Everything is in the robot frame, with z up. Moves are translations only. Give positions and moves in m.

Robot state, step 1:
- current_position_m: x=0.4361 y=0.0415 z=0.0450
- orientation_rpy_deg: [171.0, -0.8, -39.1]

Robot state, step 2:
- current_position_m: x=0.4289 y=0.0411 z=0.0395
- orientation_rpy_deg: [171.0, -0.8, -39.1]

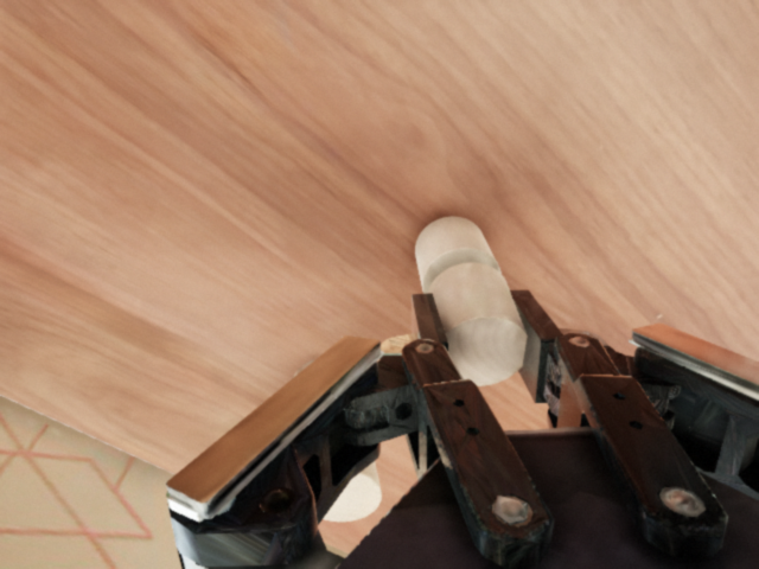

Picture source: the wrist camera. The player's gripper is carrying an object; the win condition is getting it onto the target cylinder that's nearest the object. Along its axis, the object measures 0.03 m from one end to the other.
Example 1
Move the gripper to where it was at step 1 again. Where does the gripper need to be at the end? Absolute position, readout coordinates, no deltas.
x=0.4361 y=0.0415 z=0.0450
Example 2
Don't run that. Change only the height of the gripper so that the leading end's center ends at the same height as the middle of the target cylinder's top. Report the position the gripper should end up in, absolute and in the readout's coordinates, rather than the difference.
x=0.4289 y=0.0411 z=0.0352
